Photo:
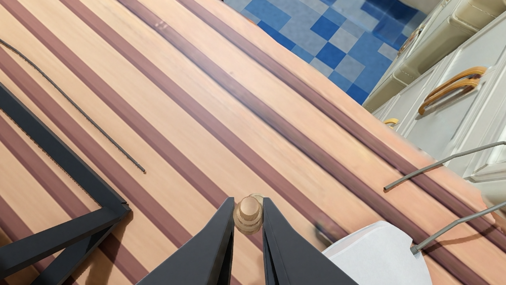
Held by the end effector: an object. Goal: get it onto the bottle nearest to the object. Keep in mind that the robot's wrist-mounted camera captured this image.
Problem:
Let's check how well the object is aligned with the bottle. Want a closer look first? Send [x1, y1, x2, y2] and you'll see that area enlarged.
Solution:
[200, 170, 300, 270]
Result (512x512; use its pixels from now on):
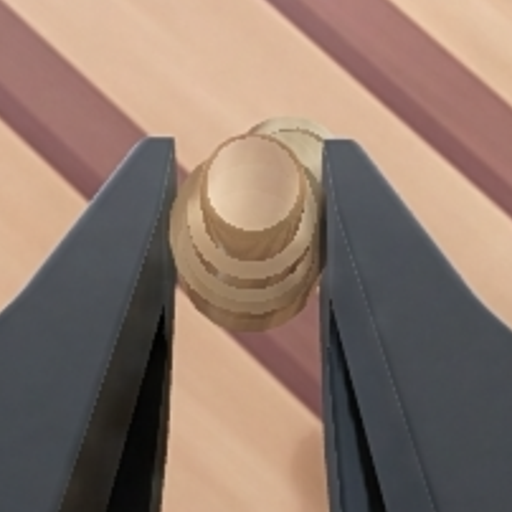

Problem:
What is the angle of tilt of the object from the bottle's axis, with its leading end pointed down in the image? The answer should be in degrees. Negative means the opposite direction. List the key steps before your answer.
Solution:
Leading end at (249, 254)
20 mm back along its center line: (251, 209)
If it were straight, that would be at (252, 270)
The difference has a component of 60.9 px up in the image
At about 13.24 px/mm, that's 60.9 / 13.24 = 4.6 mm
Its rear end leans asin(4.6 / 20) = 13° that way, so its leading end points down in the image
So: 13

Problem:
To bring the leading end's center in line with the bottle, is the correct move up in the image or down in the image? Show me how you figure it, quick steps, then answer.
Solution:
Leading end at (249, 254), bottle at (293, 180)
Gap along the axis ≈ 7.6 mm
Pushed straight on, it lands at (249, 249)
Its miss has a component of 68.8 px down in the image
Scale that way ≈ 10.29 px/mm
Offset = 68.8 / 10.29 = 6.7 mm
So: up

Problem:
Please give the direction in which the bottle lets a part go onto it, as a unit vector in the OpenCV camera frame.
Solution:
[-0.03, 0.25, 0.97]

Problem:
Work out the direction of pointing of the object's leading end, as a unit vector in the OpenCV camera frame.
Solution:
[-0.02, 0.47, 0.88]
